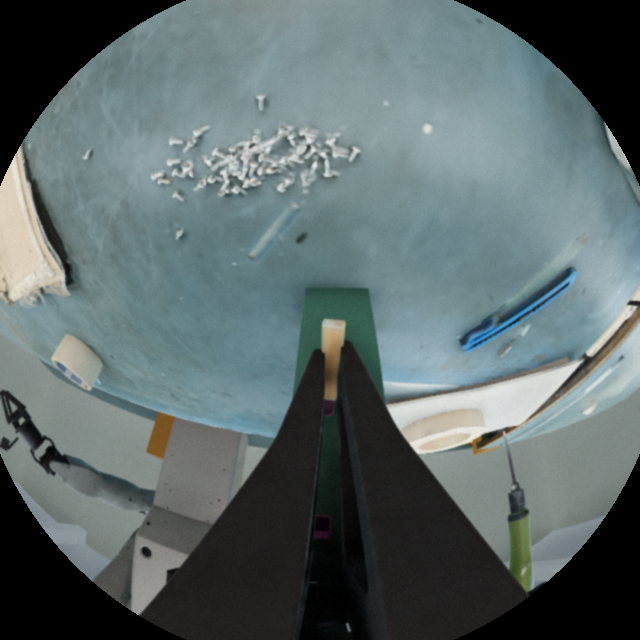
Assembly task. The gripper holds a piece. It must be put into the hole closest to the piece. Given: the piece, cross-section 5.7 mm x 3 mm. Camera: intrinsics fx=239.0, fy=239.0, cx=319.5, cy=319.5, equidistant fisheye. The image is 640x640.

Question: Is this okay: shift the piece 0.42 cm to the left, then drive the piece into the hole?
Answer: No. Twist the piece 6 degrees anticlockwise, as seen from its rear end. Then make that move, and guide it straight in.
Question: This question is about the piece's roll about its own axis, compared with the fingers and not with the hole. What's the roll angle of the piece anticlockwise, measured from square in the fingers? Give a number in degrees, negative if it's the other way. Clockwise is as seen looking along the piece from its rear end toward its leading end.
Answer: -6
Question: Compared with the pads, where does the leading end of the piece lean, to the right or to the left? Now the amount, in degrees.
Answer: 0 degrees
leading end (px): [329, 397]
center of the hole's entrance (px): [319, 405]
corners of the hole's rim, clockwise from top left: [306, 395], [332, 396], [332, 414], [305, 413]
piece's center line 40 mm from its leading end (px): [333, 332]
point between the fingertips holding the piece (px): [331, 356]
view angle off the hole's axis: 24 degrees
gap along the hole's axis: 0.86 cm
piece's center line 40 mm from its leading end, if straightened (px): [329, 328]
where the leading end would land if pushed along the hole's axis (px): [329, 405]
